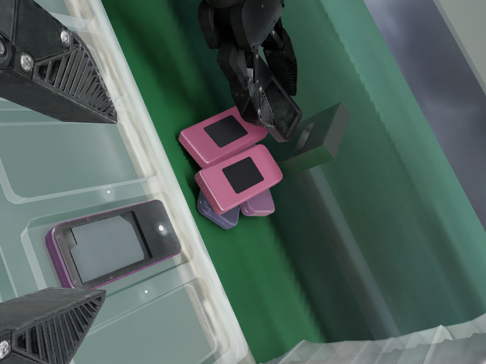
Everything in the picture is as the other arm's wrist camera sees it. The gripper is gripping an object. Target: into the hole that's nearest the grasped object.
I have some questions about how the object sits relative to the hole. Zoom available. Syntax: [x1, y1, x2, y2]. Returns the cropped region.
[210, 30, 350, 170]
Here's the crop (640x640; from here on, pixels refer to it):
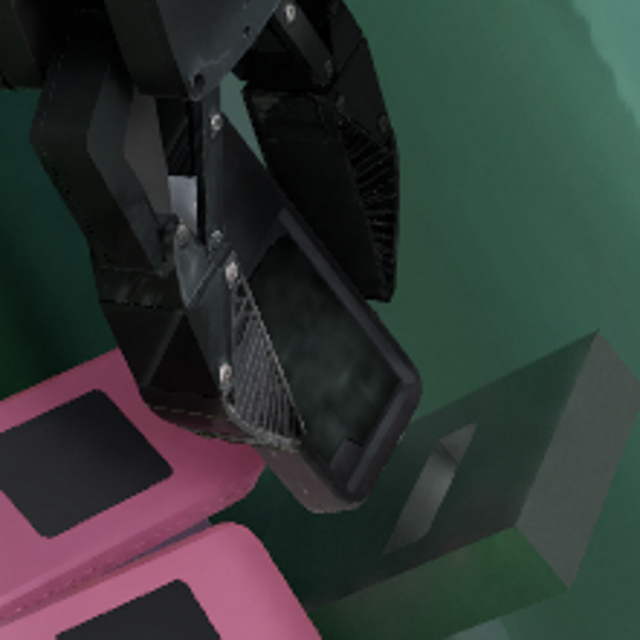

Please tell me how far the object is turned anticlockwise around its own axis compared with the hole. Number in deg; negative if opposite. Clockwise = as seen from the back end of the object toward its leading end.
-12

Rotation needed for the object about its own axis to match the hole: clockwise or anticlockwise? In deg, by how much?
Anticlockwise, 12 deg

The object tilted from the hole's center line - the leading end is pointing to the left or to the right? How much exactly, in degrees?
Left, 2 deg

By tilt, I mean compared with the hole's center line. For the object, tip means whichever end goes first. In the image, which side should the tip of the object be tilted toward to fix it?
Right

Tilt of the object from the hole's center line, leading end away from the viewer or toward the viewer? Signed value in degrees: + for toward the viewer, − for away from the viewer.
-10

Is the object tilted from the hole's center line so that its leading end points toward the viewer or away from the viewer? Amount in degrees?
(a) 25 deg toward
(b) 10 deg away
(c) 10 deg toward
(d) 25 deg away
b

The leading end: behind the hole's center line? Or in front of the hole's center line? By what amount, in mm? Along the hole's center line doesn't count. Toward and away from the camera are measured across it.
Unclear from this view: somewhere between 9 mm in front and 2 mm behind. I'd look again from closer, or from another side.

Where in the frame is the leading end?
(377, 456)

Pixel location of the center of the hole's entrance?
(431, 486)

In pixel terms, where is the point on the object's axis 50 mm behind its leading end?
(277, 332)

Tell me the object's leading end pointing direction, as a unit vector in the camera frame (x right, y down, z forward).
[0.60, 0.61, 0.51]

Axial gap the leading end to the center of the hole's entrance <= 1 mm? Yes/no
No

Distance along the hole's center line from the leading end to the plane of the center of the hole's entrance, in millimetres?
20 mm

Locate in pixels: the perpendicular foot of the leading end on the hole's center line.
(390, 438)

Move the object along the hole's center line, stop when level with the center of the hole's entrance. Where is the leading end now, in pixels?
(418, 504)

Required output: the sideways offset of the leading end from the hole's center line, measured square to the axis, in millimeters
7 mm
